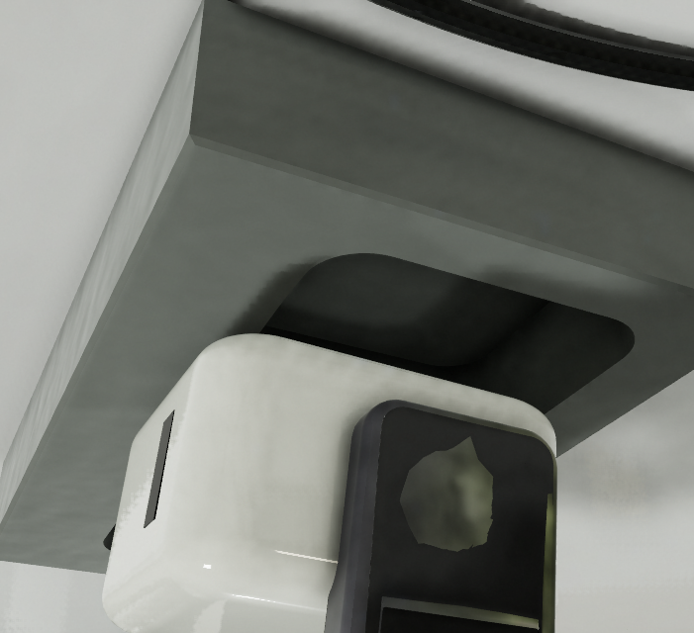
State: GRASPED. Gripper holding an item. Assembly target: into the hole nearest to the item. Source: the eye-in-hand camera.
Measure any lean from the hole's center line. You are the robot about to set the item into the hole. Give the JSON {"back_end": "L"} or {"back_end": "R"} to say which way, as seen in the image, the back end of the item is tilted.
{"back_end": "L"}
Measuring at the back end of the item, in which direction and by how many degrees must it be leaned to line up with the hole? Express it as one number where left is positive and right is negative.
-5°
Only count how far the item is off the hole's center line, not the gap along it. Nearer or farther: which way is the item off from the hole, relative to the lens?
Nearer
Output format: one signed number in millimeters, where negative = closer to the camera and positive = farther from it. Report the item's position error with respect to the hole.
-2.9
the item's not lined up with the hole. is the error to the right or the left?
to the left
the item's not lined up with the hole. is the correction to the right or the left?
to the right
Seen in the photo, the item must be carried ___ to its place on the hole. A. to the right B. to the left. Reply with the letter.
A
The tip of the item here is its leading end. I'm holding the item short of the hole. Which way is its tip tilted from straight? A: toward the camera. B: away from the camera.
A
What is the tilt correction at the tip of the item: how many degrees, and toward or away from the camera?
5° away from the camera
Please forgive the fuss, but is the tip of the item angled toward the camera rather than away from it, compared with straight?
Yes
